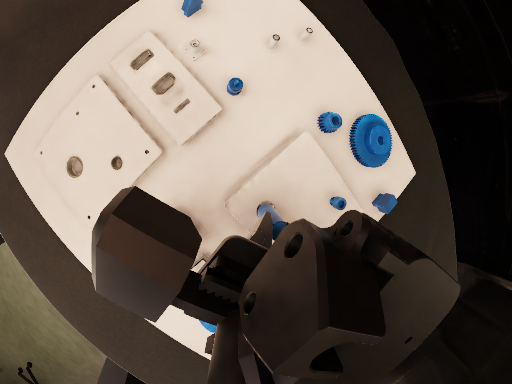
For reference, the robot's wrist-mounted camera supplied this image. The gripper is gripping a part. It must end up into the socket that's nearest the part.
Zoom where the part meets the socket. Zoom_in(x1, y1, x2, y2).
zoom_in(220, 170, 320, 270)
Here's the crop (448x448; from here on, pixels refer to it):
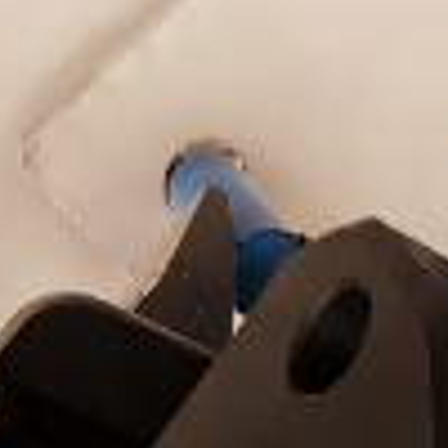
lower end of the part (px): [205, 187]
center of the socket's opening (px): [205, 183]
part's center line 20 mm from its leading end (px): [227, 219]
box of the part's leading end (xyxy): [167, 150, 243, 224]
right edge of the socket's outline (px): [245, 181]
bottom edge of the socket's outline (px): [204, 223]
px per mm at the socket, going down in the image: 4.7
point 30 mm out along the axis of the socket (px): [246, 222]
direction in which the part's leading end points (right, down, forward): [-0.16, -0.21, 0.96]
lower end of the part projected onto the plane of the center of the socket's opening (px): [204, 186]
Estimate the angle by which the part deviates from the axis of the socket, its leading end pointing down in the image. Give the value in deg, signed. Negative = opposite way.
-3
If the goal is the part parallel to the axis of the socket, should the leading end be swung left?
yes
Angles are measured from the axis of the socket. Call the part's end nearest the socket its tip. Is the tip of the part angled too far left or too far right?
Too far right
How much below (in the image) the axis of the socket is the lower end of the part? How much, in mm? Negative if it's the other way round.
0.6
